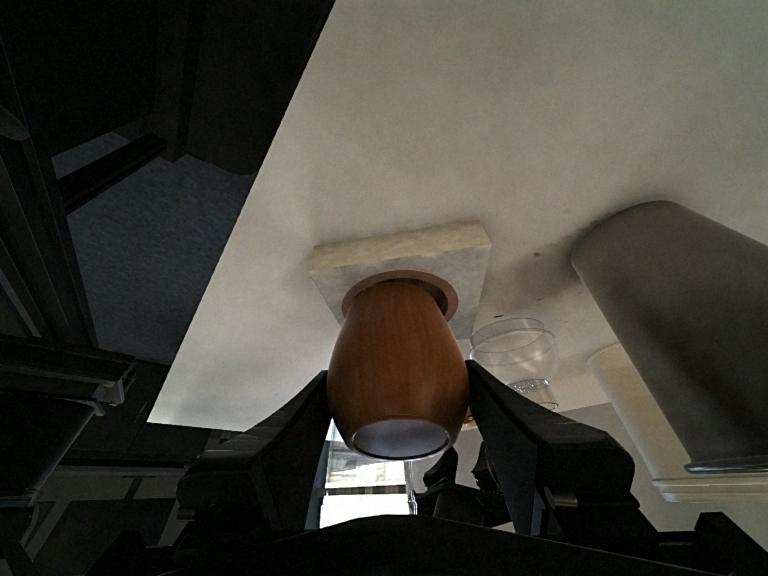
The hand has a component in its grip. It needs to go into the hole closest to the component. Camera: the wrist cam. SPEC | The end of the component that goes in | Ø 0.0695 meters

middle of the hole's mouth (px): (399, 310)
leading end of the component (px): (393, 317)
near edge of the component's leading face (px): (390, 281)
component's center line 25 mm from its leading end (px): (394, 345)
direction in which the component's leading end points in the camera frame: [-0.01, -0.60, 0.80]
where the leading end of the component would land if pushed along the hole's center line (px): (392, 308)
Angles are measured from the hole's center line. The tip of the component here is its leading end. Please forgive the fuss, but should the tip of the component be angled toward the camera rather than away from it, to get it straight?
Yes
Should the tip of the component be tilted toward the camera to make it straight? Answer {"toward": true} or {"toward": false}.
{"toward": true}
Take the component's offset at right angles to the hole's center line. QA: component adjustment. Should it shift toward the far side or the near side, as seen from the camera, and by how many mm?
Far side, 4.0 mm
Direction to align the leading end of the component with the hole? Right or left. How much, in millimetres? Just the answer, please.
5.0 mm right
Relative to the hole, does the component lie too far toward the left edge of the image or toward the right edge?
It lies too far toward the left edge.
